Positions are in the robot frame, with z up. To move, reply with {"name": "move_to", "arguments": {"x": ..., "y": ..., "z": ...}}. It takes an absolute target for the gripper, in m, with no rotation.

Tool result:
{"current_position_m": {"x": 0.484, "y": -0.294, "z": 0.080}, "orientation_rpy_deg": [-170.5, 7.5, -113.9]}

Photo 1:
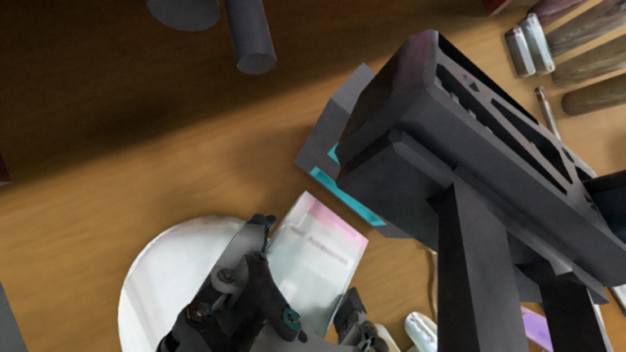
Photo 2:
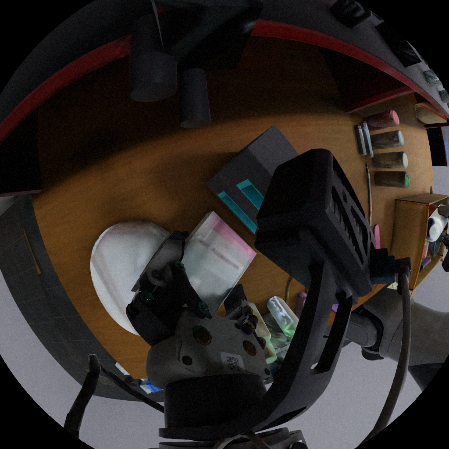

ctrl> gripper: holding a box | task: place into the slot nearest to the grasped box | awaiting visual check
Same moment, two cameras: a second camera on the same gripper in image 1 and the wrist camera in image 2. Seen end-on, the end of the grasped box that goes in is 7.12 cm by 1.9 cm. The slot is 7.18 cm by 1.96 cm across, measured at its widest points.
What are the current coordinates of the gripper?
{"x": 0.484, "y": -0.294, "z": 0.080}

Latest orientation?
[-170.5, 7.5, -113.9]
